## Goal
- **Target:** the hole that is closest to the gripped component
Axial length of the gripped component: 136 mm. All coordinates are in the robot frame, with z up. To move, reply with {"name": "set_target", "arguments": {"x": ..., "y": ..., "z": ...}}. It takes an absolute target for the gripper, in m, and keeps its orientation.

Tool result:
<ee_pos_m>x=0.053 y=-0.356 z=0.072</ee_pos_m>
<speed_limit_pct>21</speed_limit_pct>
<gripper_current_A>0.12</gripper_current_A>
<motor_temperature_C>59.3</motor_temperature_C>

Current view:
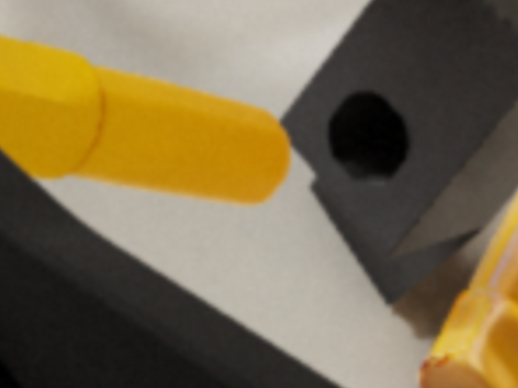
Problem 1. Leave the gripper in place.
{"name": "set_target", "arguments": {"x": 0.053, "y": -0.356, "z": 0.072}}

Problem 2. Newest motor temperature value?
59.3 C
